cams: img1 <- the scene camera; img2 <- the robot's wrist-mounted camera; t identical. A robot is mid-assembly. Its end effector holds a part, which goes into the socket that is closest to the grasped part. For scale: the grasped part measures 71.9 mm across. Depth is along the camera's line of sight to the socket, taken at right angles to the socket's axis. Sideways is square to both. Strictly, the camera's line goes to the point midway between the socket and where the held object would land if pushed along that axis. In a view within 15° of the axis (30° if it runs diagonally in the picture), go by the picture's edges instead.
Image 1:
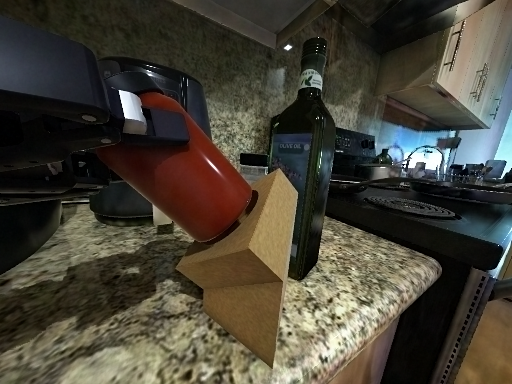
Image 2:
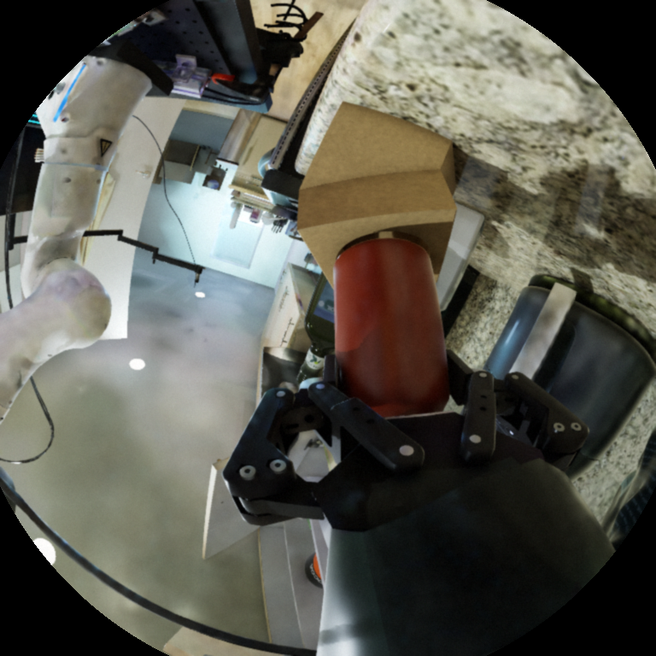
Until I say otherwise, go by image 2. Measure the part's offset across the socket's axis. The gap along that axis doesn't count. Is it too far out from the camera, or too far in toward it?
Too far in toward the camera, 4.5 mm.
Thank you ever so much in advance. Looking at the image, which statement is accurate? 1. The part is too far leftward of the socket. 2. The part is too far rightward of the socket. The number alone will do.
1
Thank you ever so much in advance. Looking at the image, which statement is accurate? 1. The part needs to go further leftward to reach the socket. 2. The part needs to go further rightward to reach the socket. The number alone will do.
2
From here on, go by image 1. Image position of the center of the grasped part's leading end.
(225, 213)
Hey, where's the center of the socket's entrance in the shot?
(230, 214)
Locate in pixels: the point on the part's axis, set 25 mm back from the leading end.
(207, 195)
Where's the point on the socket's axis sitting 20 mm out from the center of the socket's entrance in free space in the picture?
(216, 201)
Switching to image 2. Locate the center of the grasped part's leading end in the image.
(381, 264)
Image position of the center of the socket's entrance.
(383, 260)
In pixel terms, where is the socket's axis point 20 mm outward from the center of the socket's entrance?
(386, 283)
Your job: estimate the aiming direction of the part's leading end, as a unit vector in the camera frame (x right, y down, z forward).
[-0.02, -0.96, 0.29]
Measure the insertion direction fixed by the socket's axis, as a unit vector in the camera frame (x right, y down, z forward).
[-0.03, -0.96, 0.28]
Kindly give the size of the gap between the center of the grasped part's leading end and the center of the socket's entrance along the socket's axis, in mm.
5.7
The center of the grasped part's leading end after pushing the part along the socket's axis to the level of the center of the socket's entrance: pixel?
(380, 257)
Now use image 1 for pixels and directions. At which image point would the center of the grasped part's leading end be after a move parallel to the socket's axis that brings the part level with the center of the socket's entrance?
(229, 217)
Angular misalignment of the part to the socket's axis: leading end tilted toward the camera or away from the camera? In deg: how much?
0.9 deg away
